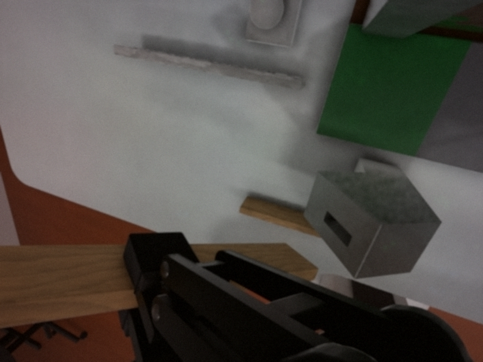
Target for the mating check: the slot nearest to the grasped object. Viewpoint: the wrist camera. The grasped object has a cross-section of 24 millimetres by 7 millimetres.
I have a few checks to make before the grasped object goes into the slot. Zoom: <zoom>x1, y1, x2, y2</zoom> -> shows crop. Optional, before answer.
<zoom>240, 180, 410, 350</zoom>
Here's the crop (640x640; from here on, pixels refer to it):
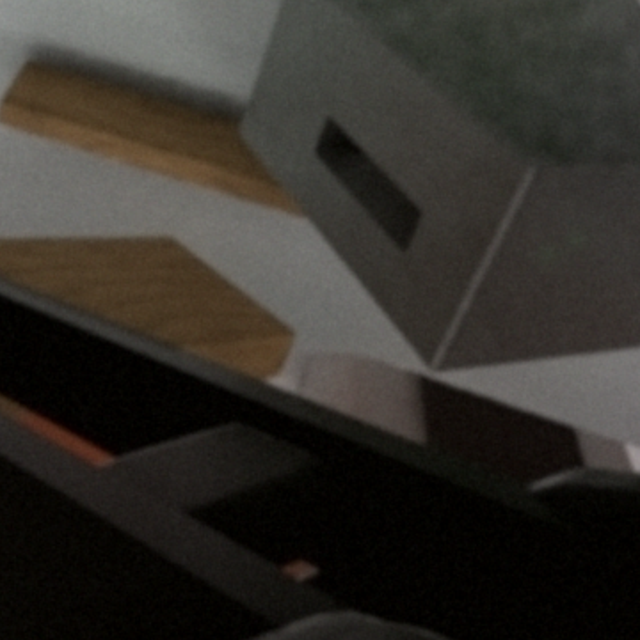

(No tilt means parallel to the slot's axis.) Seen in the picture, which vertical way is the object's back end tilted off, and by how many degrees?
Up, 2°

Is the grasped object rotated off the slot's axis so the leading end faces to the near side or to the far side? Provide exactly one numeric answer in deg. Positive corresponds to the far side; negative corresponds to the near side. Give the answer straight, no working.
20

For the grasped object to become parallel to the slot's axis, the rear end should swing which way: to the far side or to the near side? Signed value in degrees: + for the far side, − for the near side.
20

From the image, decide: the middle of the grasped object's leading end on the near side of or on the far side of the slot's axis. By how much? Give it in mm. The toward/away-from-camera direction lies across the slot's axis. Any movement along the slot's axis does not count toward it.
5.4 mm to the near side

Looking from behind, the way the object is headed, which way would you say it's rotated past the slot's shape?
Counterclockwise.

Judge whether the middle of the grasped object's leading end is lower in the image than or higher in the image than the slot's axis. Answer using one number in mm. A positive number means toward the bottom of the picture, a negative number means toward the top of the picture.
15.8

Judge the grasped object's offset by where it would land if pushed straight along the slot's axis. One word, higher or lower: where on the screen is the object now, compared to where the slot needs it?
lower
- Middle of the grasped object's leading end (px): (222, 302)
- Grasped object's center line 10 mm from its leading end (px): (171, 306)
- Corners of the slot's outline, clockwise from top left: (327, 113), (423, 212), (404, 255), (313, 152)
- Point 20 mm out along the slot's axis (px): (251, 184)
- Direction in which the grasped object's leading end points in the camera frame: [0.79, 0.14, 0.59]
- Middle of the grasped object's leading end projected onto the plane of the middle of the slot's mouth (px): (405, 286)
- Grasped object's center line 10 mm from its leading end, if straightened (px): (155, 308)
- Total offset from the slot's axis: 16.7 mm
